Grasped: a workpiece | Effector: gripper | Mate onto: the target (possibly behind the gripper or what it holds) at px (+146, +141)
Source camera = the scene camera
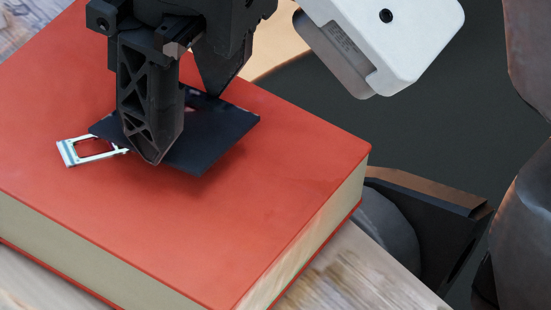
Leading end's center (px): (174, 126)
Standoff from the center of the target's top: 14.9 mm
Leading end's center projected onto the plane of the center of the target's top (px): (173, 149)
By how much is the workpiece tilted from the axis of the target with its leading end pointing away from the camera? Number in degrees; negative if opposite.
-4
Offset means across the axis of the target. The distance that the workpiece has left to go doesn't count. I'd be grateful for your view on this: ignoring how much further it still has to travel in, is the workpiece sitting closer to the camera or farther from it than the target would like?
closer
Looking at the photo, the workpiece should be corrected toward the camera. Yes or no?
No
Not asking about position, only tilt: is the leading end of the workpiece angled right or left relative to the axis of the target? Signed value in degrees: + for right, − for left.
6
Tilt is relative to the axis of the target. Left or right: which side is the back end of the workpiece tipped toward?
Left
